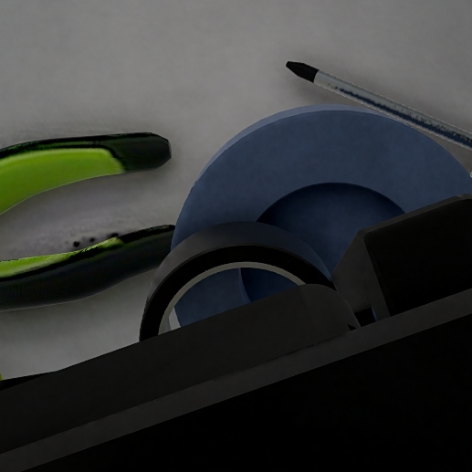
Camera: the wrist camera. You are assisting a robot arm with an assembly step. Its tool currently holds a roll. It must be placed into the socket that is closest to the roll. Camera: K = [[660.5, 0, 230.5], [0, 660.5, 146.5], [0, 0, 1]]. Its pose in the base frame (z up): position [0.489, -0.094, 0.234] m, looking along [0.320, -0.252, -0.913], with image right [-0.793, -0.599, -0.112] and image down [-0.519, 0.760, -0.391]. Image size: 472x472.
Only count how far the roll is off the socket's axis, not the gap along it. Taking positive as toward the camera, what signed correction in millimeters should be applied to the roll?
+5.6 mm

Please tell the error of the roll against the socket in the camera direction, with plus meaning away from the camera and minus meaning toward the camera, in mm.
+5.6 mm

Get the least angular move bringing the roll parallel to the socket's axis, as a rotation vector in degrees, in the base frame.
[0, 4, -2]

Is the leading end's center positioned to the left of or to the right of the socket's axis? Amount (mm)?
25.5 mm left

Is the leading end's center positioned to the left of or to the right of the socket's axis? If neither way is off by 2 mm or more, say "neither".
Left

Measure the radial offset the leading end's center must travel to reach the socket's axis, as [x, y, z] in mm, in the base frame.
[-16.1, -20.4, 2.6]

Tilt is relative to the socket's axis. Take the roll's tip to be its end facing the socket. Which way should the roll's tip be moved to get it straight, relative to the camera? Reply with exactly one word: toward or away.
away

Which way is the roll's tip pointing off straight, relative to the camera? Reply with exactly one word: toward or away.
toward

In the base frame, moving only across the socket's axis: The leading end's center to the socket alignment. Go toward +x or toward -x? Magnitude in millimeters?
16.1 mm -x

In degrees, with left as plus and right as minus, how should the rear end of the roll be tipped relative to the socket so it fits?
+4°

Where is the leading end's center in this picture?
[242, 312]

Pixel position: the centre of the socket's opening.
[333, 274]

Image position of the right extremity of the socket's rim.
[429, 266]

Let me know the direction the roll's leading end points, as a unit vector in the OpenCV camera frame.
[-0.02, -0.19, 0.98]

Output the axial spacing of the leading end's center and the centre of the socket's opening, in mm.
6.5

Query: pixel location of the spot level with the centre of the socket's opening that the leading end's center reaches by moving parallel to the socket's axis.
[242, 302]
